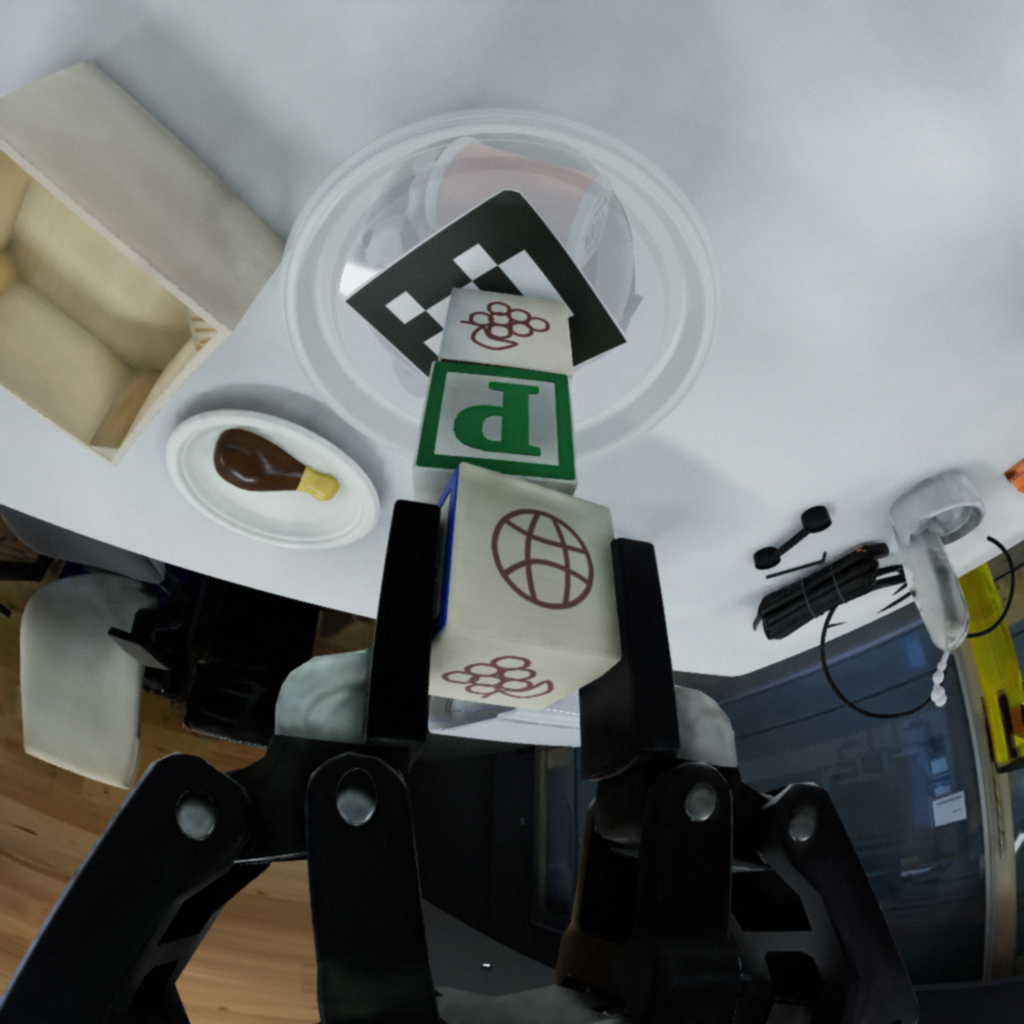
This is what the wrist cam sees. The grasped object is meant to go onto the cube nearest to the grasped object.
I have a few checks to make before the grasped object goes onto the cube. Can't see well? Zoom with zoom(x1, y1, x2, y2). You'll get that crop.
zoom(400, 400, 740, 740)
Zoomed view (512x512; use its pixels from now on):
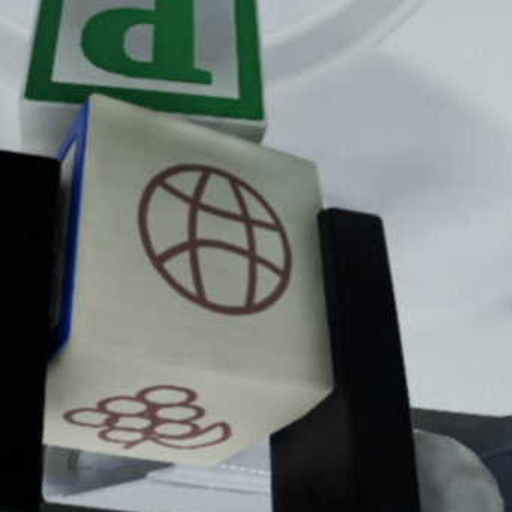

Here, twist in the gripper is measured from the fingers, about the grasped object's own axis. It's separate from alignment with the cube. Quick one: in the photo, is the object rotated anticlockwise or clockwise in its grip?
It's rotated clockwise in its grip.

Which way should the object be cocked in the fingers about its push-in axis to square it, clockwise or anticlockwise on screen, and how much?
anticlockwise, 11°

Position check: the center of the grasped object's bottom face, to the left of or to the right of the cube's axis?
right

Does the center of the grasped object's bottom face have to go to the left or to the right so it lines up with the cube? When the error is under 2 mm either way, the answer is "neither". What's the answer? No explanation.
left

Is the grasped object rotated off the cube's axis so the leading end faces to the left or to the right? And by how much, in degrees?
1° left

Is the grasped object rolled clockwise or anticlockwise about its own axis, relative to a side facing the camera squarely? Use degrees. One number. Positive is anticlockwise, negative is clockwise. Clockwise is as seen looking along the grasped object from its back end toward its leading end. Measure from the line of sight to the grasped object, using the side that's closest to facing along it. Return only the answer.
-24

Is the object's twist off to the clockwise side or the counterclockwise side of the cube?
clockwise

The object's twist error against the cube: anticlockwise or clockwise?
The twist error is clockwise.

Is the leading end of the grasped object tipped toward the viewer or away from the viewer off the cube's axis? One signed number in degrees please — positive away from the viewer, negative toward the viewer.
5

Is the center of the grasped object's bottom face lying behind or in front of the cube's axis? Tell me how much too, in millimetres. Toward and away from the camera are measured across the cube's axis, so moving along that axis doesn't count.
1.9 mm in front

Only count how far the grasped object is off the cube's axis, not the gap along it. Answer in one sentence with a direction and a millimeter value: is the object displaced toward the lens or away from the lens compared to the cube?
It is displaced 1.9 mm toward the lens.
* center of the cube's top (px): (133, 181)
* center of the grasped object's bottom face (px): (158, 196)
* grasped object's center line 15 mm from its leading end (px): (157, 301)
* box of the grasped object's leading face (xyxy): [14, 88, 320, 275]
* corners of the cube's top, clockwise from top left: (15, 101), (271, 124), (224, 242), (24, 226)
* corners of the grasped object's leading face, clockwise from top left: (89, 88), (320, 161), (207, 275), (14, 227)
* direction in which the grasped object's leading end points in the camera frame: [0.00, -0.78, 0.62]
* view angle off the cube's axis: 58°
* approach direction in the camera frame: [0.02, -0.83, 0.55]
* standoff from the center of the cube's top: 3.3 mm
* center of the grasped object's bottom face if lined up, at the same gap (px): (132, 203)
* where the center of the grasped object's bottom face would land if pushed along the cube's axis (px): (159, 174)
